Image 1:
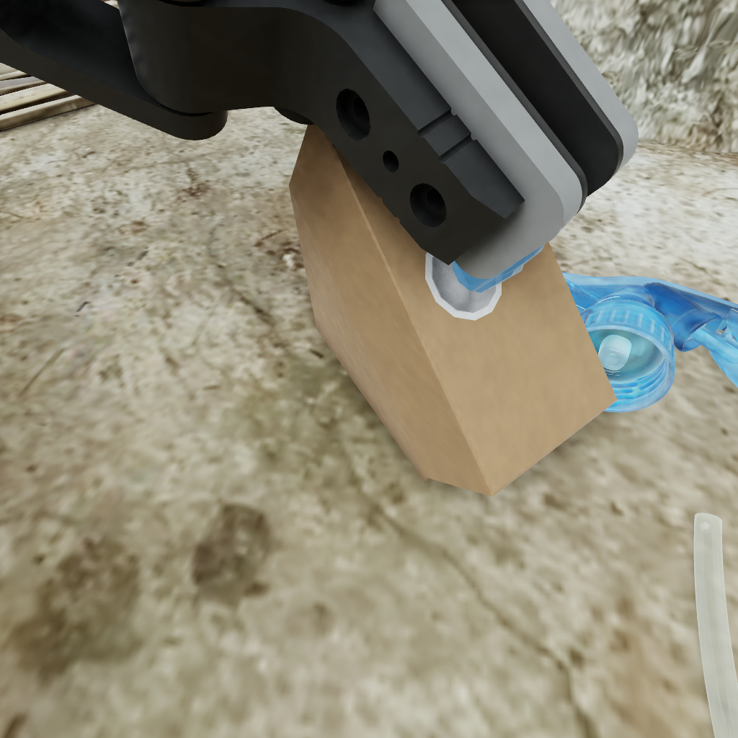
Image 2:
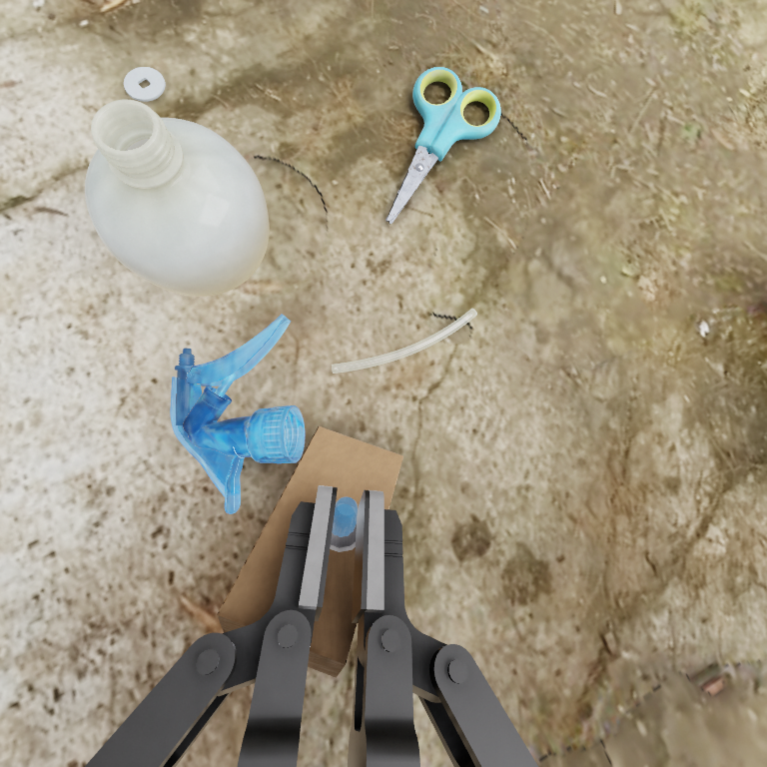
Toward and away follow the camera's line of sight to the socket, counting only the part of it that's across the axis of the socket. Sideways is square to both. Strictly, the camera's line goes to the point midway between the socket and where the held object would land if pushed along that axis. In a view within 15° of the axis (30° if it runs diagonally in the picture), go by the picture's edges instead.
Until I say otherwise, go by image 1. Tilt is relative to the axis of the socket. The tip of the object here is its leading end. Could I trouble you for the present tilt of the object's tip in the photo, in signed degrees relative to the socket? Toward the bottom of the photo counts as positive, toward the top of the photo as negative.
+4°
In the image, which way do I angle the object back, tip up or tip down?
Tip up
